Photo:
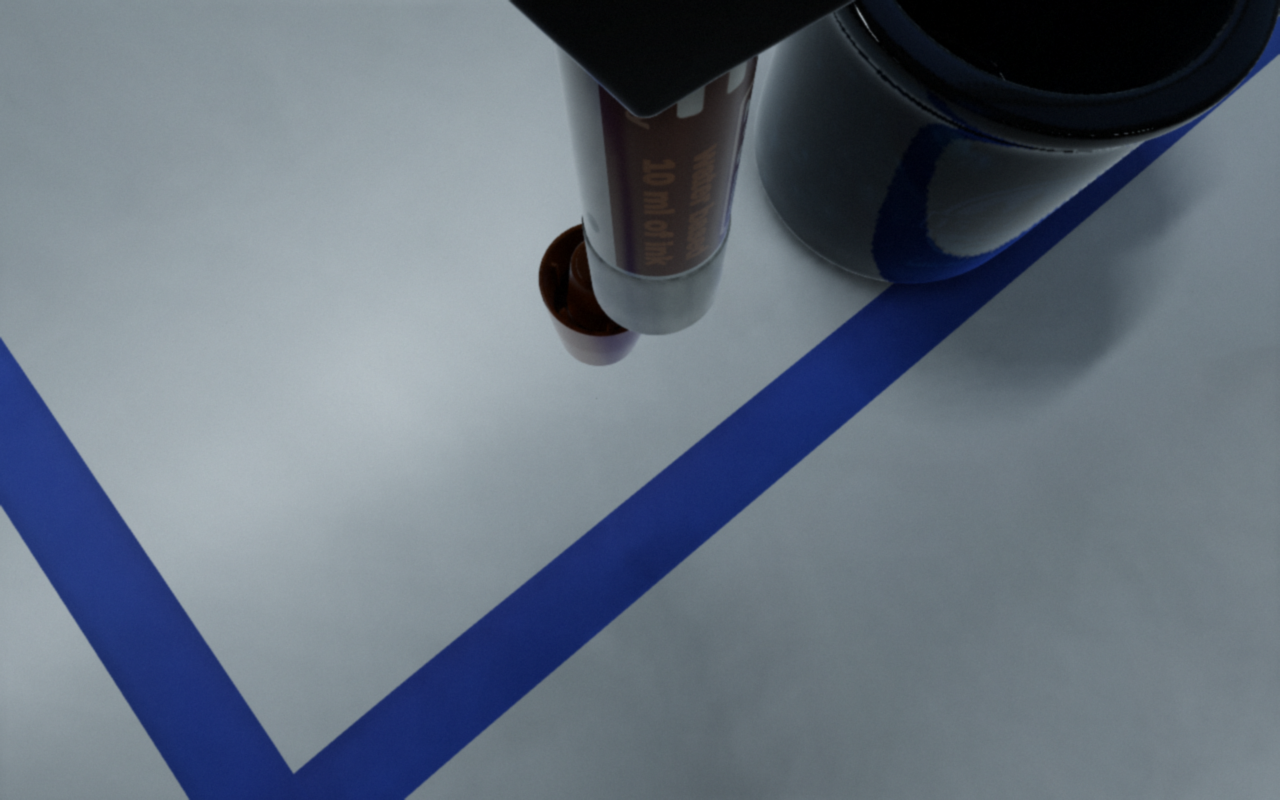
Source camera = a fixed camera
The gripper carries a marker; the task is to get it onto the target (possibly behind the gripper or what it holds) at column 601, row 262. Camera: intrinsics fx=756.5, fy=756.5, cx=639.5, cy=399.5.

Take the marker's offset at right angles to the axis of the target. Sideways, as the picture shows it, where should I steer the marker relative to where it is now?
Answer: Further left
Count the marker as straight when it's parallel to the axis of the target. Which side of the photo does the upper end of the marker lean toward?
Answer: The left.
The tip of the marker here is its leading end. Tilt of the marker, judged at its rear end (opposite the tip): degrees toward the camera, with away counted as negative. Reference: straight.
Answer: -4°
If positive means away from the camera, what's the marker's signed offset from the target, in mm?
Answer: -3 mm
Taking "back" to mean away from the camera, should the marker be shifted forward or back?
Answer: back
